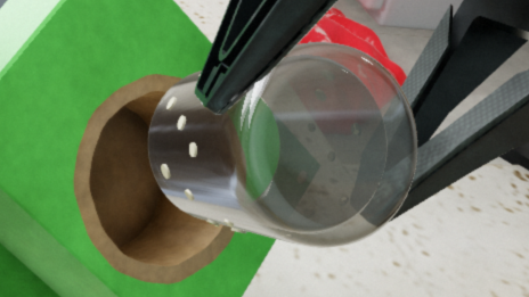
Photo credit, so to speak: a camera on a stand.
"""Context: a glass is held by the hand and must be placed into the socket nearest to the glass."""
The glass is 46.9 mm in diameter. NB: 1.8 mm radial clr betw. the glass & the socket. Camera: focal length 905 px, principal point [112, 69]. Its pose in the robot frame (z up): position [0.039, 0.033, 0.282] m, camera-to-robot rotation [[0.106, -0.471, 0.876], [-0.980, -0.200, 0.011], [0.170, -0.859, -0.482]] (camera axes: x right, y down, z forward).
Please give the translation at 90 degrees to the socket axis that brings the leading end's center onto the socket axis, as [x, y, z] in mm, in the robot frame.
[-10.6, 6.8, -6.2]
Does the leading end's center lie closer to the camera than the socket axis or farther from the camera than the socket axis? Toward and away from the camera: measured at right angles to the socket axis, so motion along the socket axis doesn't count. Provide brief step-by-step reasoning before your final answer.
Leading end at [215, 144], socket at [165, 178]
Gap along the axis ≈ 10.5 mm
Pushed straight in, it lands at [194, 145]
Its miss has a component of 28.7 px farther from the camera
Scale that way ≈ 2.8 px/mm
Offset = 28.7 / 2.8 = 10.2 mm
So: Farther
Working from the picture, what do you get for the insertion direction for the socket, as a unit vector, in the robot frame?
[0.65, 0.50, -0.57]
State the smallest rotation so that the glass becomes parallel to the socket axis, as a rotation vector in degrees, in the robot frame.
[7, 3, 10]
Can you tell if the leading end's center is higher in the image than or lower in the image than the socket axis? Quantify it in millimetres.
9.7 mm higher
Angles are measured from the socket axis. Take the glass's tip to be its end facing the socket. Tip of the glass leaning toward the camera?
No
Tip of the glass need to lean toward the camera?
Yes
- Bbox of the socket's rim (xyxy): [89, 90, 233, 265]
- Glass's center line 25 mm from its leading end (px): [256, 144]
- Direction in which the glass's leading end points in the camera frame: [-0.32, 0.08, 0.94]
